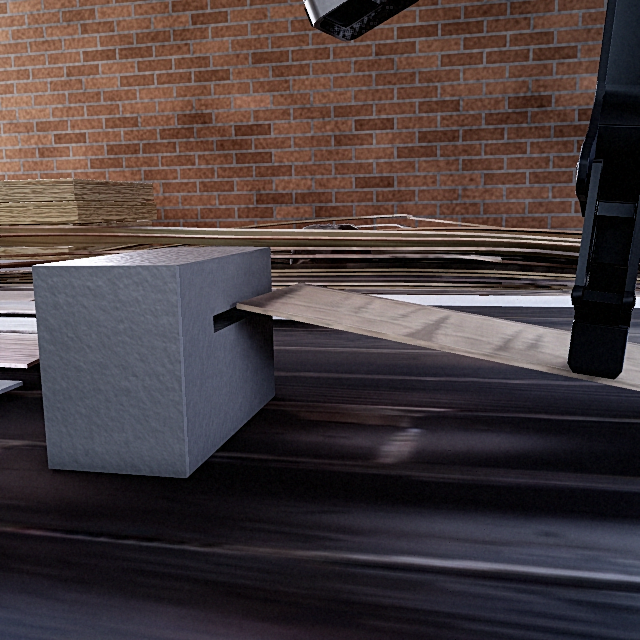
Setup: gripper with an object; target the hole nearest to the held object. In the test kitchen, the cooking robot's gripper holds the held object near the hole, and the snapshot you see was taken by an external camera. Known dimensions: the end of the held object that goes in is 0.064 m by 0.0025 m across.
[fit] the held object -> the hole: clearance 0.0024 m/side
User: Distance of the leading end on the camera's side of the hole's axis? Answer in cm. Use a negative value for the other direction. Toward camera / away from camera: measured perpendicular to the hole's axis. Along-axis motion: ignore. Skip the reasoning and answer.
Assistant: -1.3
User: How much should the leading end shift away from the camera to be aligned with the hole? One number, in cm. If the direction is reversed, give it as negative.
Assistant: -1.3
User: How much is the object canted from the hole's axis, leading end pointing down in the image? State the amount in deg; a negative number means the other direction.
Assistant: -9.3
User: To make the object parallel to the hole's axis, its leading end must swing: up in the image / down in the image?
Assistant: down
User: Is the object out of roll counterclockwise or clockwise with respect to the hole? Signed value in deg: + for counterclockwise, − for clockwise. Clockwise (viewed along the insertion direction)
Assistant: 3.0
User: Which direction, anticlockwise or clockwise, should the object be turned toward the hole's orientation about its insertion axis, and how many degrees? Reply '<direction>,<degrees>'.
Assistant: clockwise,3.0
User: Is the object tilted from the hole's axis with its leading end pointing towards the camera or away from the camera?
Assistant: away
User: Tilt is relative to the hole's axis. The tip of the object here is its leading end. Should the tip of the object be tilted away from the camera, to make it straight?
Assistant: No
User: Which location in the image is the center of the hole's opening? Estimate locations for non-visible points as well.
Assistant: x=240, y=312
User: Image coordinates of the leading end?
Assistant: x=271, y=294
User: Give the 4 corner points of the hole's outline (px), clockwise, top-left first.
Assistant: x=213, y=316, x=262, y=295, x=262, y=309, x=213, y=333
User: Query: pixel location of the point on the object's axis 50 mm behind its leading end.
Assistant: x=368, y=312
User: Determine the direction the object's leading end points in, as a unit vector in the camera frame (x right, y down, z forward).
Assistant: [-0.91, -0.18, 0.38]
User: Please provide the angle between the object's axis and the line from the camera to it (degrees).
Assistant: 63.5°
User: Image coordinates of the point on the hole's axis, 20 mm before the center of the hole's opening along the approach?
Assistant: x=282, y=313
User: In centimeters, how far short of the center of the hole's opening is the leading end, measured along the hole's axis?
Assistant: 1.1 cm
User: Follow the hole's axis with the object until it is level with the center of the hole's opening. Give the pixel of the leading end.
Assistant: x=249, y=294
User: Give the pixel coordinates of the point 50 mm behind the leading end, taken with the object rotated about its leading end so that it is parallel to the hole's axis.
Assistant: x=374, y=295
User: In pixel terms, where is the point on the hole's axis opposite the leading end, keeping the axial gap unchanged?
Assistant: x=263, y=312
